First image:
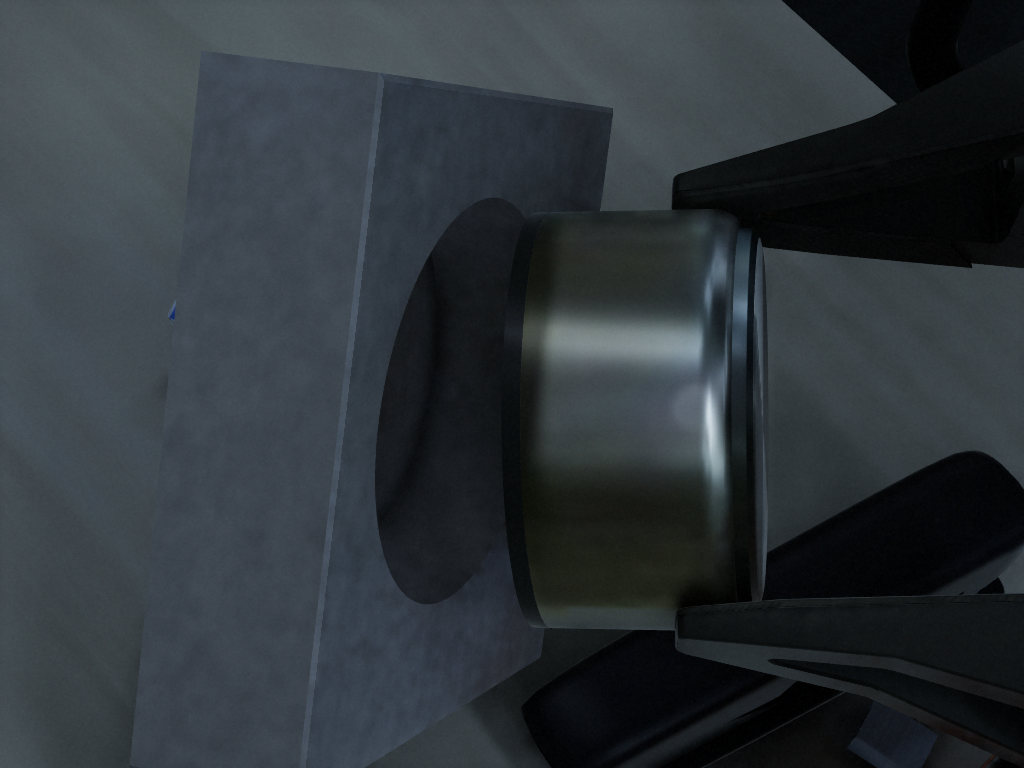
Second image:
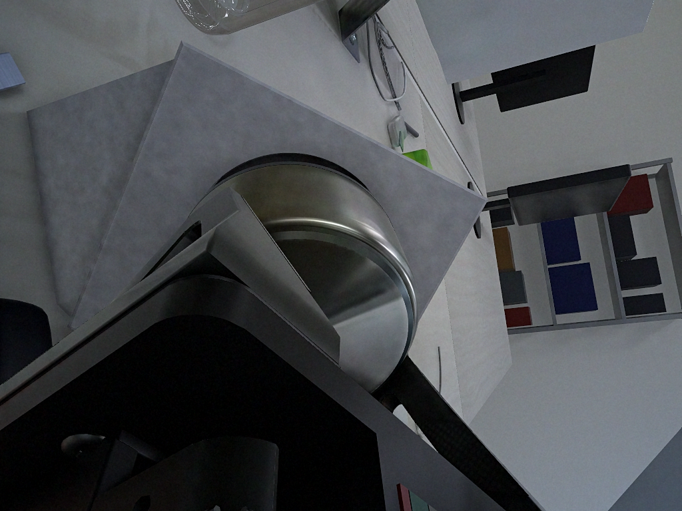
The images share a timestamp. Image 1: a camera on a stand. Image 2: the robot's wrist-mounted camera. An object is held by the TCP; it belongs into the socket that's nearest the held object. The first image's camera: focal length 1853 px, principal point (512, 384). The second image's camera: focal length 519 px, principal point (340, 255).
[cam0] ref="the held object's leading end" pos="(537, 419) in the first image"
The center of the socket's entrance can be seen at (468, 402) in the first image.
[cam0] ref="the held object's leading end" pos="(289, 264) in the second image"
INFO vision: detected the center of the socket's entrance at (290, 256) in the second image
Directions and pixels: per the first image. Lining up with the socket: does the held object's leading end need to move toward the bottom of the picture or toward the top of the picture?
up
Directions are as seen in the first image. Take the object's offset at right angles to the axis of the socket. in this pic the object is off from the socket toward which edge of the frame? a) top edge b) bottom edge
b
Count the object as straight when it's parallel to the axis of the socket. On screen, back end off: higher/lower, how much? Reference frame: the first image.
Higher, 11°
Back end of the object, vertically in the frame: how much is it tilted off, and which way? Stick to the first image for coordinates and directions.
11°, up
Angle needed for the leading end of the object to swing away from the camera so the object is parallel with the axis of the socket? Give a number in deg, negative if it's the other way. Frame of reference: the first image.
11
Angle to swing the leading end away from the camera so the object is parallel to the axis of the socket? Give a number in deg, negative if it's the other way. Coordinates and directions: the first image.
11
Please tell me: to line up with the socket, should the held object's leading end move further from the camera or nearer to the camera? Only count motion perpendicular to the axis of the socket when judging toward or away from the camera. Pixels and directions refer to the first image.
further
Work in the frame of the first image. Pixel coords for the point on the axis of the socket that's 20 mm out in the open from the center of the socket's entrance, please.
(575, 422)
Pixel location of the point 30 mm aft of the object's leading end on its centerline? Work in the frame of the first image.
(713, 419)
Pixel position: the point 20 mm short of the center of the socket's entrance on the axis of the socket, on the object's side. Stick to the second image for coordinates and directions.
(289, 273)
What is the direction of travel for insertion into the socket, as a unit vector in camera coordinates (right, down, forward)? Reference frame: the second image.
[-0.08, -0.28, 0.96]
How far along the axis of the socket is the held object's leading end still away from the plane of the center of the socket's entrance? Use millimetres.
13.5 mm
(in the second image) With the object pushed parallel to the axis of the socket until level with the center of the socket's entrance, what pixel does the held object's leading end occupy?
(290, 253)
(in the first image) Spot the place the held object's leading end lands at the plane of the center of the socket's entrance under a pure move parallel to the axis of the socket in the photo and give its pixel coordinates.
(465, 405)
